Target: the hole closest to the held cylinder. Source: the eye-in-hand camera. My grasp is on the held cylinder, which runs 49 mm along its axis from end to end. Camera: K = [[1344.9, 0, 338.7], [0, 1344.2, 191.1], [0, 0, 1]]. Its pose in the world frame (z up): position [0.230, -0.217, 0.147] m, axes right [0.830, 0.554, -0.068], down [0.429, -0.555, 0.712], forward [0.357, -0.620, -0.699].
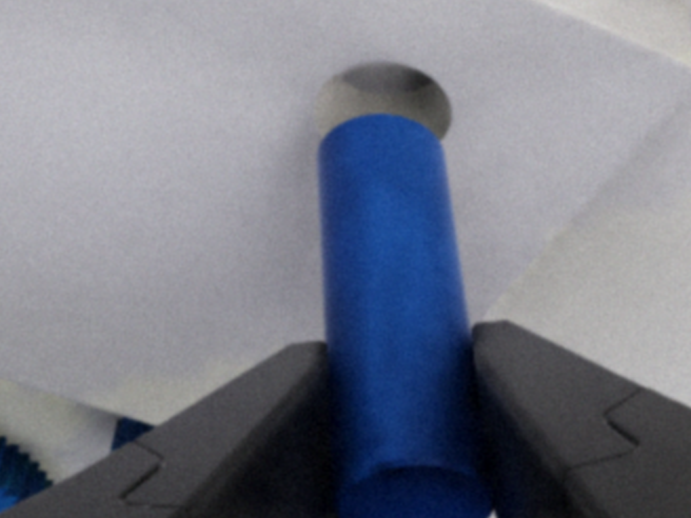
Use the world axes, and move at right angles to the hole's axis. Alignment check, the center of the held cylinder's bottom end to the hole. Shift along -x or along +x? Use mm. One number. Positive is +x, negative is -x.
0.9
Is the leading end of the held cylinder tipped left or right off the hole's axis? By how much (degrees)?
6° left
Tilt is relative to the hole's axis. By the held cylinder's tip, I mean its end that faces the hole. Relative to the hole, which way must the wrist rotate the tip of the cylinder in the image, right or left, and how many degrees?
Right, 6 degrees
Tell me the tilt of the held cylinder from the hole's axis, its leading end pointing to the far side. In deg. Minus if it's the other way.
1
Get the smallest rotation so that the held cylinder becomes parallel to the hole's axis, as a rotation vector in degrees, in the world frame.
[4, -5, 0]
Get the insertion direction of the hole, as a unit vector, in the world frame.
[0.00, 0.00, -1.00]
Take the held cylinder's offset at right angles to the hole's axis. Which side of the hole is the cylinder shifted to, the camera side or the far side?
The camera side, 1.9 mm.
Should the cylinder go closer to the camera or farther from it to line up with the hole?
Farther
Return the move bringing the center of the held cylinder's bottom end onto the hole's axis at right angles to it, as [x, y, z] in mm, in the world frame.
[0.9, -1.7, 0.0]
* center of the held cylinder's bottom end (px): (380, 157)
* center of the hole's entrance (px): (382, 115)
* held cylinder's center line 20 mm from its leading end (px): (392, 281)
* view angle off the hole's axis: 42°
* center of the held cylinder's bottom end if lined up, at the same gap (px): (378, 169)
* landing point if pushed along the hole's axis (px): (384, 104)
